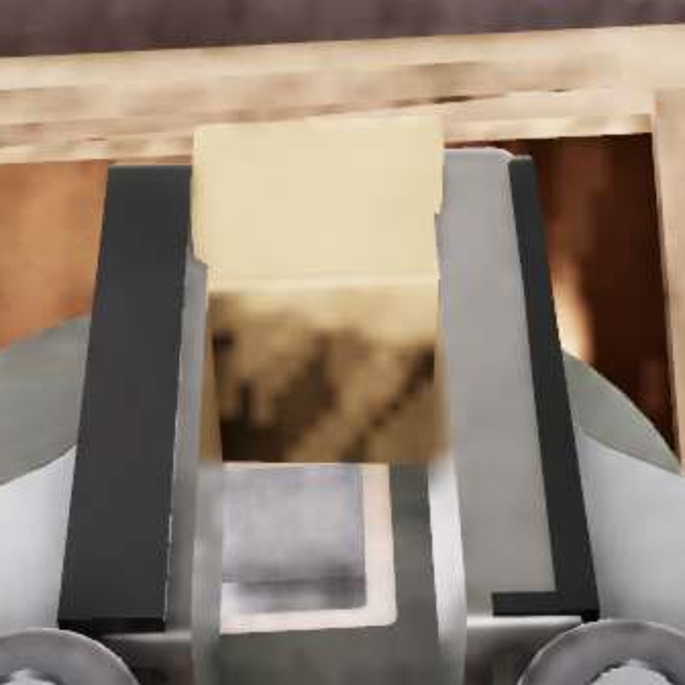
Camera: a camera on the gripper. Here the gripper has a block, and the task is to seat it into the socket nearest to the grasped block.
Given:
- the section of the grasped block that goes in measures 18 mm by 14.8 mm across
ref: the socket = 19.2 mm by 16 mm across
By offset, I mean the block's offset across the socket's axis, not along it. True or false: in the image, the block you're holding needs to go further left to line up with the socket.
True
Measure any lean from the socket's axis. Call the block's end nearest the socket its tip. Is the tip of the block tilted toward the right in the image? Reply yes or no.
no
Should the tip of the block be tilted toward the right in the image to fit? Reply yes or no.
yes
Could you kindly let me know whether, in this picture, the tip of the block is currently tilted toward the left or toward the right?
The tip is tilted toward the left.
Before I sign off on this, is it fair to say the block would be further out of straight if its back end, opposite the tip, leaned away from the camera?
No
